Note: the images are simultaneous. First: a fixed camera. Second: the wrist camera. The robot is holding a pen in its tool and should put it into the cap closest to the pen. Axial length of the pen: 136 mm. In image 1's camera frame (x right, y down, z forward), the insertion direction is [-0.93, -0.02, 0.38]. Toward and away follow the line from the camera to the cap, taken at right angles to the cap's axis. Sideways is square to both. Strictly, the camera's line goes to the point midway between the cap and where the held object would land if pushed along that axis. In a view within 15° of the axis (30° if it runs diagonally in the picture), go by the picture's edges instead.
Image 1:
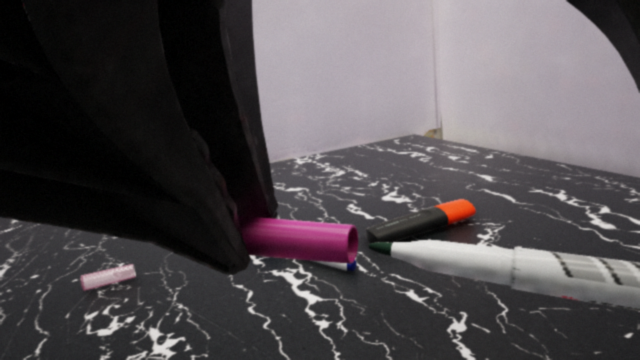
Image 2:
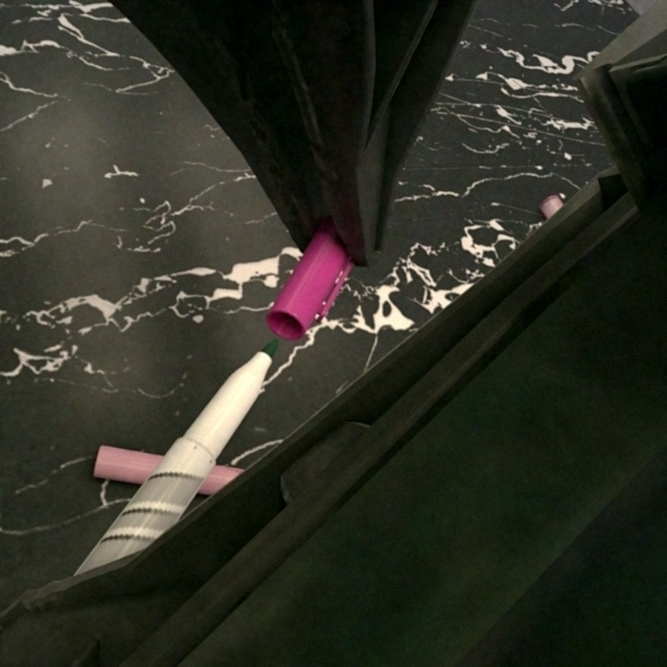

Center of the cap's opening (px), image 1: (352, 244)
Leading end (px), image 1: (368, 245)
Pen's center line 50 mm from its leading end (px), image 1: (581, 277)
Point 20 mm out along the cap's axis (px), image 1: (425, 250)
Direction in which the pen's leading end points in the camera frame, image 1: [-0.90, -0.07, 0.44]
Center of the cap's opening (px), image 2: (285, 325)
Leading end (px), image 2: (277, 338)
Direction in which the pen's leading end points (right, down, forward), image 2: [0.43, -0.67, 0.60]
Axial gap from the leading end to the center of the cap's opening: 0.0046 m
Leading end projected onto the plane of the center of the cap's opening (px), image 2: (285, 326)
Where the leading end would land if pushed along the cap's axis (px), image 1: (352, 244)

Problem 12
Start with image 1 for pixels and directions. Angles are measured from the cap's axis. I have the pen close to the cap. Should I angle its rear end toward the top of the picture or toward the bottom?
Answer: Top

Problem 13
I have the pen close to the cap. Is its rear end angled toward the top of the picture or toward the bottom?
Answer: Bottom

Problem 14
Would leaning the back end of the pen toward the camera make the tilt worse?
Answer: Yes

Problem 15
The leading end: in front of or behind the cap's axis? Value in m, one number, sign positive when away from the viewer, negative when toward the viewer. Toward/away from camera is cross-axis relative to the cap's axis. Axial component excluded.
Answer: +0.0001
